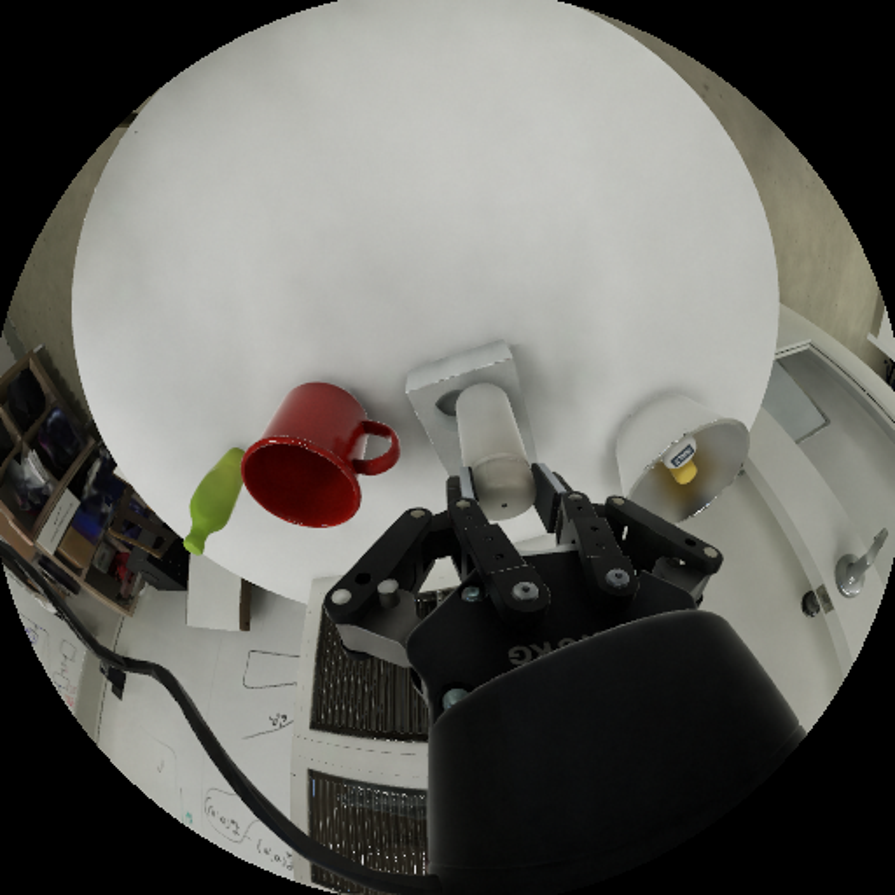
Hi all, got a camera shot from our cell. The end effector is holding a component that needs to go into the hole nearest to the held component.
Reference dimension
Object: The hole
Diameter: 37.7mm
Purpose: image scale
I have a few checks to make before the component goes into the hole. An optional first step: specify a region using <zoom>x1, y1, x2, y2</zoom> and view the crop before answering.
<zoom>330, 260, 570, 500</zoom>
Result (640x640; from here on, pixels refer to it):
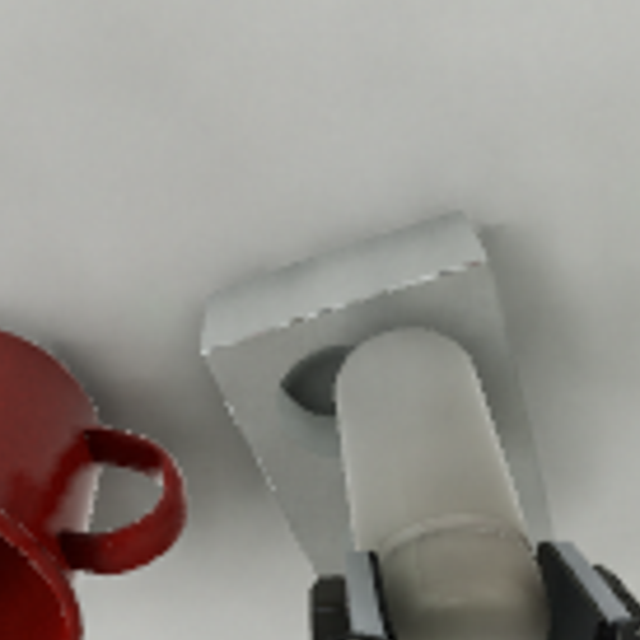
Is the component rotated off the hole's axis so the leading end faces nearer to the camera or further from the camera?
nearer
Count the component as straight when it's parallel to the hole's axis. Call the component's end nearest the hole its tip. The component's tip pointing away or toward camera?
toward
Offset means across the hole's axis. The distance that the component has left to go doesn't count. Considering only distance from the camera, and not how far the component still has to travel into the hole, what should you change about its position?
Move it farther from the camera
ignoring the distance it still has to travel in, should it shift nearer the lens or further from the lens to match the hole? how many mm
further from the lens, 5 mm
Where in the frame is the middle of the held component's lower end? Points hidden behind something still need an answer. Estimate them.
[403, 382]
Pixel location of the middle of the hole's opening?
[345, 404]
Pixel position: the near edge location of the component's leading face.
[395, 326]
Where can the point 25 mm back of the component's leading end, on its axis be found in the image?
[418, 444]
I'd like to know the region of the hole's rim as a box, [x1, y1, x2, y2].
[276, 344, 415, 459]
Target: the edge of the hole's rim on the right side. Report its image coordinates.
[415, 392]
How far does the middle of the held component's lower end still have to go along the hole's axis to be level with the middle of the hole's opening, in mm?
2 mm
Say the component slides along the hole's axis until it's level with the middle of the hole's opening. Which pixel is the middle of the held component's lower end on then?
[403, 378]
